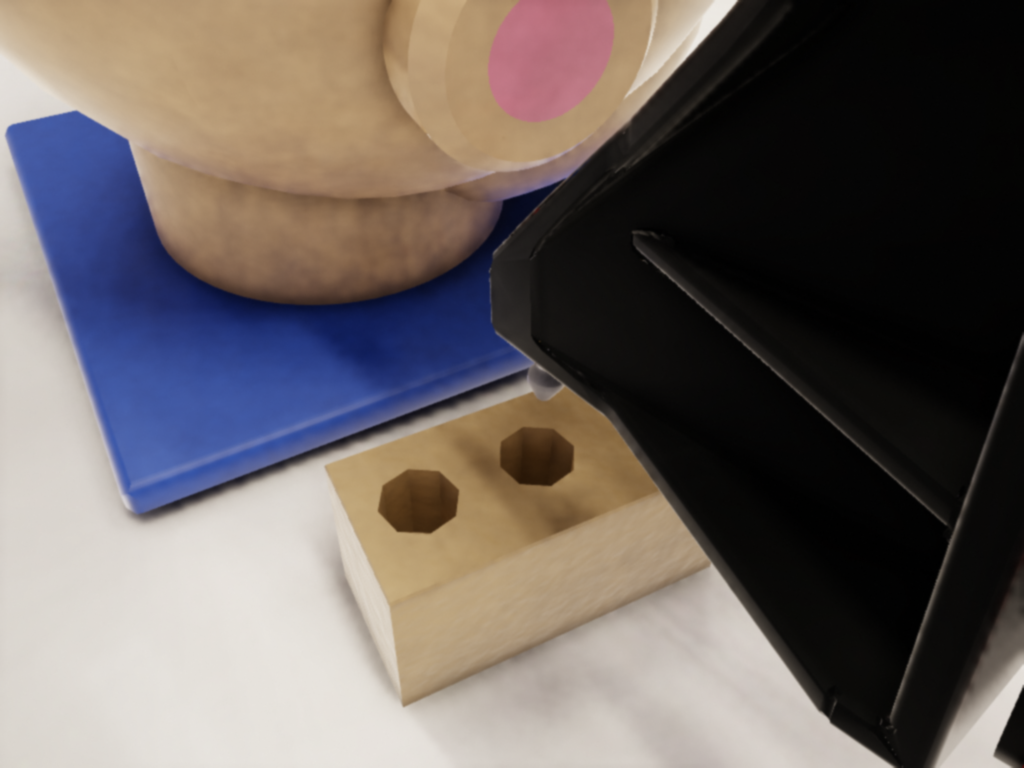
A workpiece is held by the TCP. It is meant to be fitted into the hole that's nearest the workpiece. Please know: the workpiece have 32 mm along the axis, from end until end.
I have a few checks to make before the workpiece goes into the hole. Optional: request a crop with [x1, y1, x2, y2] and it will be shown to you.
[430, 380, 640, 590]
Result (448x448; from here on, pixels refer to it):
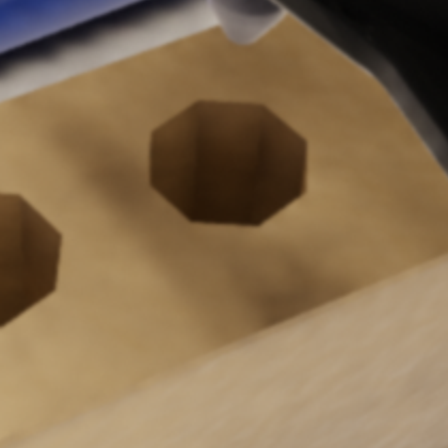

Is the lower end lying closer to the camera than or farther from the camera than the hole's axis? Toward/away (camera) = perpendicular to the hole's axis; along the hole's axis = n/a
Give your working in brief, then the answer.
Lower end at (241,35), hole at (227,161)
Gap along the axis ≈ 19.1 mm
Pushed straight in, it lands at (229,196)
Its miss has a component of 34.6 px closer to the camera
Scale that way ≈ 9.48 px/mm
Offset = 34.6 / 9.48 = 3.6 mm
Final answer: Closer

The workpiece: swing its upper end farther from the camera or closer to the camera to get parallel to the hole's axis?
Closer

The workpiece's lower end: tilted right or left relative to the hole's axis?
Left
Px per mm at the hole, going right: 12.1
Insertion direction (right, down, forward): [-0.03, 0.69, 0.72]
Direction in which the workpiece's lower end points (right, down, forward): [-0.11, 0.74, 0.66]
